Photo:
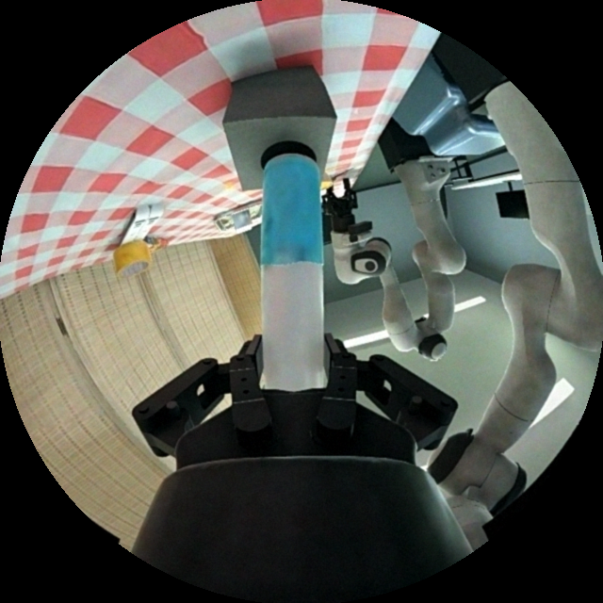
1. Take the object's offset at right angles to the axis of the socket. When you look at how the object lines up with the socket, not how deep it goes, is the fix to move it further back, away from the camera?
No

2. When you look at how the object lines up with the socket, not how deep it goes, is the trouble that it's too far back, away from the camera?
Yes

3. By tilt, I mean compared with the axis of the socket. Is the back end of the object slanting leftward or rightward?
It slants leftward.

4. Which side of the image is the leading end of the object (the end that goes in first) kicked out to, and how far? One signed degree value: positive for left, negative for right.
-3°

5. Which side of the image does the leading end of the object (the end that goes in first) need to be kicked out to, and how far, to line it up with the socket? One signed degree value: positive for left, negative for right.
3°

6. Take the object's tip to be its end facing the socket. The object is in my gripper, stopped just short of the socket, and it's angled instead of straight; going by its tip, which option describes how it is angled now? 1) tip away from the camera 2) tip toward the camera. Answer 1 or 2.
2

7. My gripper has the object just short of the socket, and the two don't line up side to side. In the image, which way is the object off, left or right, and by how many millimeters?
Right, 2.1 mm

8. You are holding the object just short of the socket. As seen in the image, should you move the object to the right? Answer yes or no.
No

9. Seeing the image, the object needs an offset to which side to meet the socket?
The left
